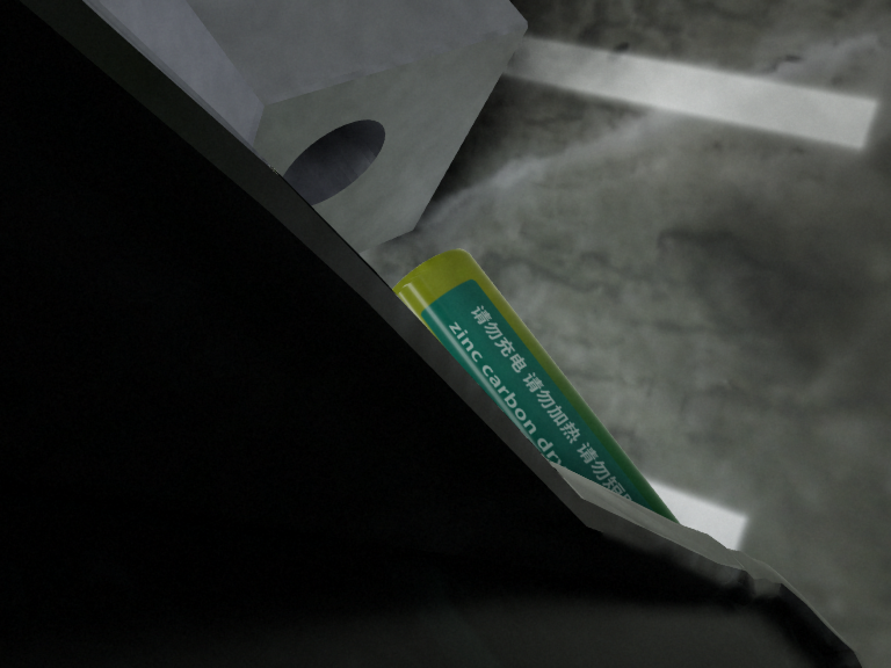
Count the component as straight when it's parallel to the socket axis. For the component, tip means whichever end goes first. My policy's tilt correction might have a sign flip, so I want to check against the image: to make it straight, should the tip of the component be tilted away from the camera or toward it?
The tip should be tilted toward the camera.
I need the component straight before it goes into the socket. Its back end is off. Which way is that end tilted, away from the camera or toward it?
Toward the camera.
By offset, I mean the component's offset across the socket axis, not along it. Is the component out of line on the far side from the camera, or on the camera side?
On the camera side, 8.0 mm.
